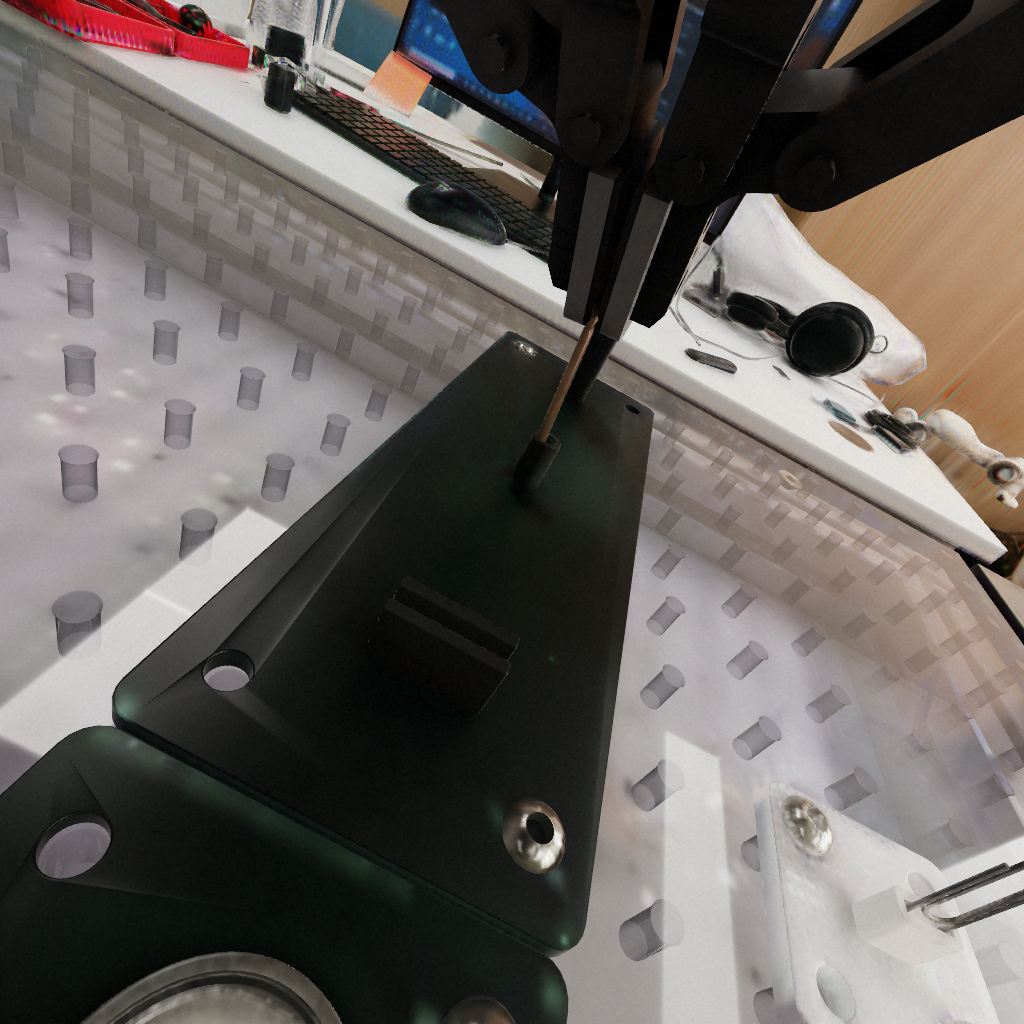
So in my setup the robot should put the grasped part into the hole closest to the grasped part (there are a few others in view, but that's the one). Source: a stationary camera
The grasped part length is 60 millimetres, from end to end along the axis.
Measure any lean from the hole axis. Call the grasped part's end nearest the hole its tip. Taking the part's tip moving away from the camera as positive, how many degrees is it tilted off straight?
-14°
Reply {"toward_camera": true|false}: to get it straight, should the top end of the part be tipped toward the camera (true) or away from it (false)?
{"toward_camera": true}
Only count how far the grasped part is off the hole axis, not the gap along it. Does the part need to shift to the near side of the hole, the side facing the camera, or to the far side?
far
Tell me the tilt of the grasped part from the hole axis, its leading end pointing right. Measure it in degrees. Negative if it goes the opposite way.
5
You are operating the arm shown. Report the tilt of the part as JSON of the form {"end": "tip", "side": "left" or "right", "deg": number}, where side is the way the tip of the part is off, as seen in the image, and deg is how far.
{"end": "tip", "side": "right", "deg": 5}
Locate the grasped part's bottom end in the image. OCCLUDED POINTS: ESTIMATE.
(540, 439)
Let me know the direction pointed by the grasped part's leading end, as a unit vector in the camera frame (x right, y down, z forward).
[-0.38, 0.86, 0.35]
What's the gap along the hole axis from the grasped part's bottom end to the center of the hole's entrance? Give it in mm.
1.7 mm
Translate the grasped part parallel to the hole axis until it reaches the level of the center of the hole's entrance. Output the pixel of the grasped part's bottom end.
(537, 445)
